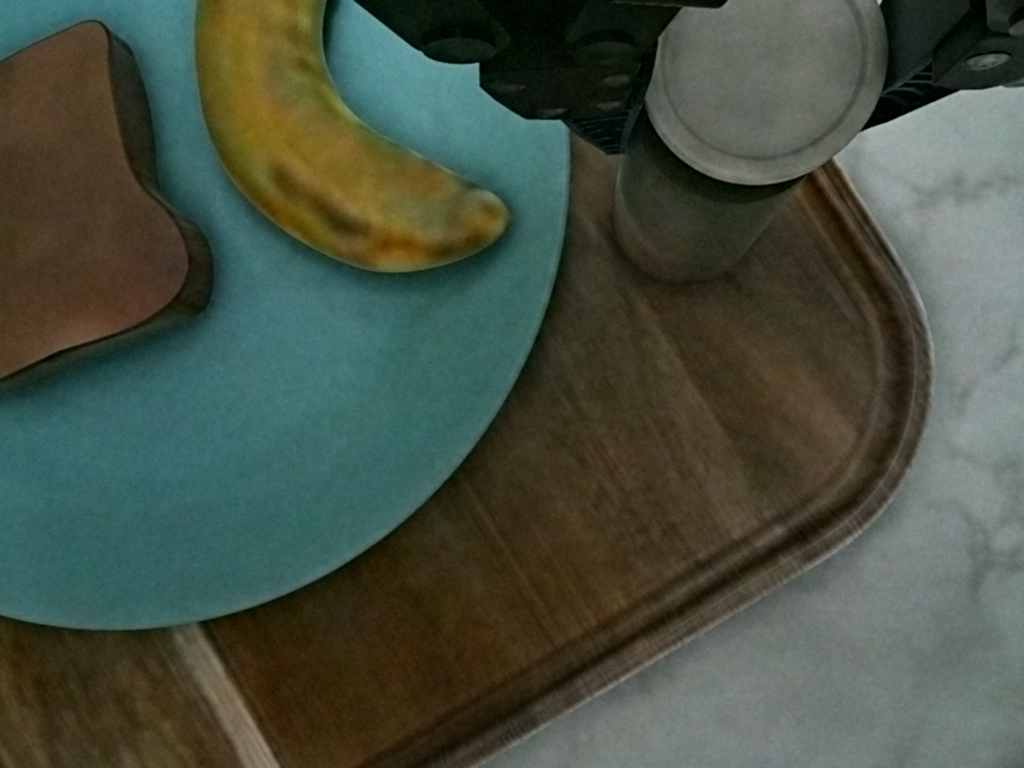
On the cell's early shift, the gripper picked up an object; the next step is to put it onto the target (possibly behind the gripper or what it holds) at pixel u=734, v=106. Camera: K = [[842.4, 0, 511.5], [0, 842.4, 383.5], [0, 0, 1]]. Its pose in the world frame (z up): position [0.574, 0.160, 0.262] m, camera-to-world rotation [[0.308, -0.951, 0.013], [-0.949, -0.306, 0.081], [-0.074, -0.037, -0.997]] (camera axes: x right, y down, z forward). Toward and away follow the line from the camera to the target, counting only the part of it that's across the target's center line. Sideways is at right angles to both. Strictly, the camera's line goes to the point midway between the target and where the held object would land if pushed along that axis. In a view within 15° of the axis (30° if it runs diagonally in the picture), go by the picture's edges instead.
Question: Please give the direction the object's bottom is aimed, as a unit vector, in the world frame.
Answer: [0.05, 0.03, -1.00]
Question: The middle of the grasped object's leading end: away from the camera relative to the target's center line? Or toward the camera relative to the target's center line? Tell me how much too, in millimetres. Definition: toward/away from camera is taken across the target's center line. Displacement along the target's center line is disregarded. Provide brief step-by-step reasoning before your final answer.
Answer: Bottom at [757, 67], target at [734, 106]
Gap along the axis ≈ 13.2 mm
Pushed straight on, it lands at [742, 95]
Its miss has a component of 13.5 px away from the camera
Scale that way ≈ 5.17 px/mm
Offset = 13.5 / 5.17 = 2.6 mm
Answer: Away, 2.6 mm
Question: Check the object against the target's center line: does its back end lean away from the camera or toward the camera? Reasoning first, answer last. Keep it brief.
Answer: If it were straight, the object would be seen about 25° from end-on
It's seen about 22° from end-on
Its back end leans 25 - 22 = 3° toward the camera, so its bottom points away from the camera
Answer: Toward
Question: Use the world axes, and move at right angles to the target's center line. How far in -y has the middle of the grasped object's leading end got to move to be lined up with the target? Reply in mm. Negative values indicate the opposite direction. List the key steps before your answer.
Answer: Move right ≈ -0.4 mm, along [-0.17, -0.99, 0.00]
Move away from the camera ≈ -2.6 mm, along [0.99, -0.17, 0.00]
y: -0.4 × -0.99 + -2.6 × -0.17 = 0.8 mm
Answer: -0.8
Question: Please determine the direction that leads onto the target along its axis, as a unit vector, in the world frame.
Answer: [0.00, 0.00, -1.00]
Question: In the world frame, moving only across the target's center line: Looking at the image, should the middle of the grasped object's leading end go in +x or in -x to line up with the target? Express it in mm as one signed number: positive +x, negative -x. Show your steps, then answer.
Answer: Move right ≈ -0.4 mm, along [-0.17, -0.99, 0.00]
Move away from the camera ≈ -2.6 mm, along [0.99, -0.17, 0.00]
x: -0.4 × -0.17 + -2.6 × 0.99 = -2.5 mm
Answer: -2.5
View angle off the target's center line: 22 degrees
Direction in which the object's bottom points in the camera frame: [0.07, -0.02, 1.00]
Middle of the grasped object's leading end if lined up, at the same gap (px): [748, 79]
